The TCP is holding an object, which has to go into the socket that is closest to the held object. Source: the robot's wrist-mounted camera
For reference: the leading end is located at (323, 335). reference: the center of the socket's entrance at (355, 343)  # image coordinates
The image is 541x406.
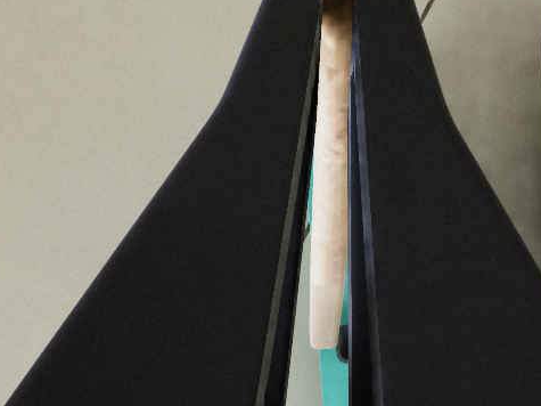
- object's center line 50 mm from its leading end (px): (325, 298)
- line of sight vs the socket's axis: 12°
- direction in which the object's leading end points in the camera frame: [0.05, 0.31, 0.95]

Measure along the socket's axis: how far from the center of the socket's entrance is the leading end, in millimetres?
Unclear when looking along the axis: about 0 to 31 mm. A side view would help.
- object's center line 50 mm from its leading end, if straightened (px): (302, 299)
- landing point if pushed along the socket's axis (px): (324, 337)

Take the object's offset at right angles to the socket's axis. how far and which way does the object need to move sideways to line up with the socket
10 mm right

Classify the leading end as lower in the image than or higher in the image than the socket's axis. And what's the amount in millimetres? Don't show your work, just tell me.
higher, 2 mm

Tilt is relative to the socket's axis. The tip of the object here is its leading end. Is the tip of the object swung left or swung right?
It's swung left.

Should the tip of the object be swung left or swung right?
It should be swung right.

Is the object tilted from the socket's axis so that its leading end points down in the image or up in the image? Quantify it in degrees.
0°

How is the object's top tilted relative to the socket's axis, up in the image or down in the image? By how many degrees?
0°
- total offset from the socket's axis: 10 mm
